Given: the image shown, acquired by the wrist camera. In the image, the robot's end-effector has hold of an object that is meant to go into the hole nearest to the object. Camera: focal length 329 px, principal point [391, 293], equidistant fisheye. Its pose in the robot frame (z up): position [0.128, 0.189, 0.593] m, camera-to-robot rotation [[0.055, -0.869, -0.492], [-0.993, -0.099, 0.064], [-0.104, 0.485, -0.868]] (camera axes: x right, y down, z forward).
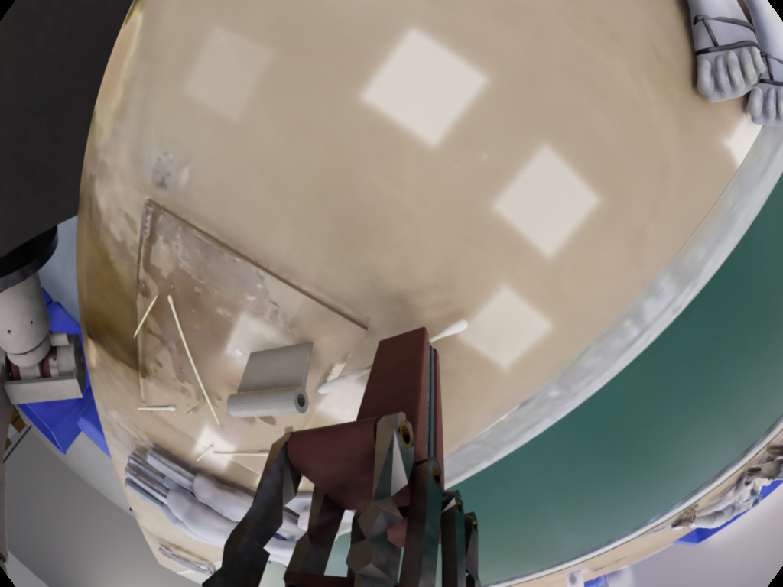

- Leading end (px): [318, 391]
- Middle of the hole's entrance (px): [301, 400]
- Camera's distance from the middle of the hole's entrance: 15.1 cm
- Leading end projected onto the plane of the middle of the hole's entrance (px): [302, 393]

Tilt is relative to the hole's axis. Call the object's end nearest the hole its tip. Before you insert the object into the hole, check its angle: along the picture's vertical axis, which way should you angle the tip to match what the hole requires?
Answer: Up

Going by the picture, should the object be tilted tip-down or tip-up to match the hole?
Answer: tip-up

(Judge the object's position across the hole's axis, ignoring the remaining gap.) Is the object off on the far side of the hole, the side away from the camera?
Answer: Yes

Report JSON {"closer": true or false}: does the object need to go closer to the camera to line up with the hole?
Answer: {"closer": true}

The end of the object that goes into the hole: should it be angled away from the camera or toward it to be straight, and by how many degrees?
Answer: Away from the camera, 7°

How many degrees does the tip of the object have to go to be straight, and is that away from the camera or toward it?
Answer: 7°, away from the camera

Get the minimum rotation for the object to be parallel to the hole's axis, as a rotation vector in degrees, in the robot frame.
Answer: [-15, -6, -7]

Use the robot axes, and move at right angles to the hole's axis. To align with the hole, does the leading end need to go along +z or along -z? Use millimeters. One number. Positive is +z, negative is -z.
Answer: +3.1

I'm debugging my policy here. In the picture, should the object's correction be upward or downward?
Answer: Downward

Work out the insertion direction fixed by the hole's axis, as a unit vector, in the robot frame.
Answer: [-0.36, 0.93, 0.00]
